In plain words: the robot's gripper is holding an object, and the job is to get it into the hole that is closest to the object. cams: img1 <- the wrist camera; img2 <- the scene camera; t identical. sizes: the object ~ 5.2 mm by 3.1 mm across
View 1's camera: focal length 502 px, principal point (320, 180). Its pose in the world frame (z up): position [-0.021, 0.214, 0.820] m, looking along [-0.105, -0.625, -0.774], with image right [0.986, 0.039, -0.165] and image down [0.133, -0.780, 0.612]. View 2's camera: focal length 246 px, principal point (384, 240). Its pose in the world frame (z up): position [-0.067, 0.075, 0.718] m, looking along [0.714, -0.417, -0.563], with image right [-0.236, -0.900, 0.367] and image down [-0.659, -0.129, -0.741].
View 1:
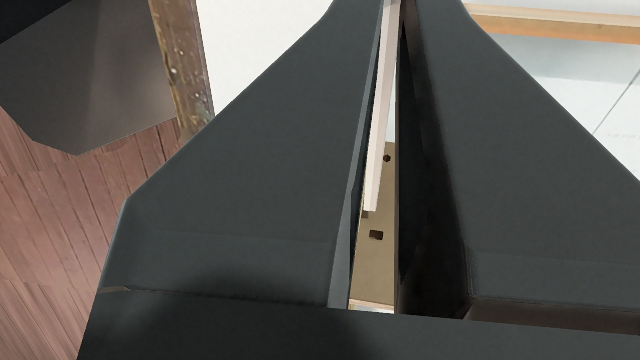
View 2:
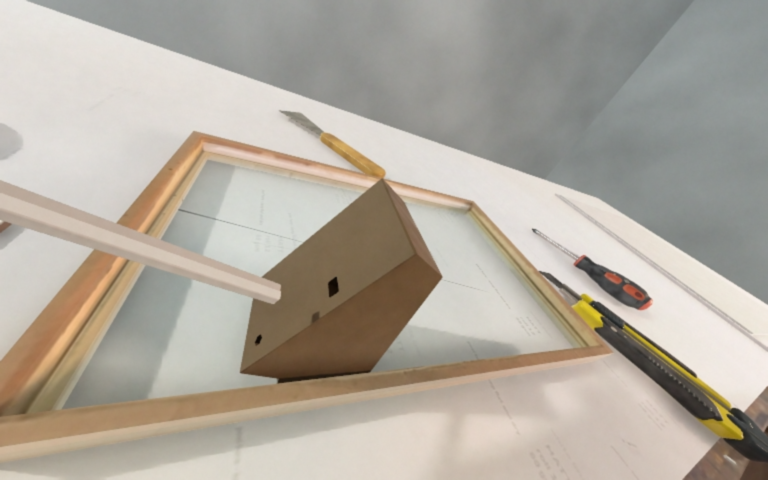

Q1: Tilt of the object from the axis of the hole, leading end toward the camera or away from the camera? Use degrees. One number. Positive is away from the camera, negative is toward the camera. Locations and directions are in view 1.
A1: -3

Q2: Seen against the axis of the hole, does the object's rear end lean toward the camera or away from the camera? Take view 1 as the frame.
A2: Away

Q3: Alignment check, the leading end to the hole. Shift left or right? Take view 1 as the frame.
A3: Right

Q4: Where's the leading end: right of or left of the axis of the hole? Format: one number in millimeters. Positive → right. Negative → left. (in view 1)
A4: -4.6

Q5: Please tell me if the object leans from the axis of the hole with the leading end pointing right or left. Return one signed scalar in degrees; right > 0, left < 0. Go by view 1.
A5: 1

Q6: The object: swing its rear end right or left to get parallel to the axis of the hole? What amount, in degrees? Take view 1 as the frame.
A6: Right, 1°

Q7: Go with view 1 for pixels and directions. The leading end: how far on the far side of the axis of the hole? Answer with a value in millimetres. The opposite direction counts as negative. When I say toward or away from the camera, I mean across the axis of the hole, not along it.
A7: 7.4

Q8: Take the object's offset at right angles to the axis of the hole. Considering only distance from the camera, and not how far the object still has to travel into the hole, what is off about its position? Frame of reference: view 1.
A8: It is too far from the camera
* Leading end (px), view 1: (369, 207)
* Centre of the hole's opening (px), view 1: (376, 234)
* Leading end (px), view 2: (277, 294)
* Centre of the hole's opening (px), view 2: (333, 286)
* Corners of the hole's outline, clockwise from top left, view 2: (327, 282), (337, 275), (338, 291), (329, 298)
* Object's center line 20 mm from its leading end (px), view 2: (197, 267)
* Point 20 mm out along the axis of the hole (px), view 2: (279, 259)
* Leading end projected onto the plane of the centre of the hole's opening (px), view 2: (317, 310)
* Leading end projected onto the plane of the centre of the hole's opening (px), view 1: (368, 217)
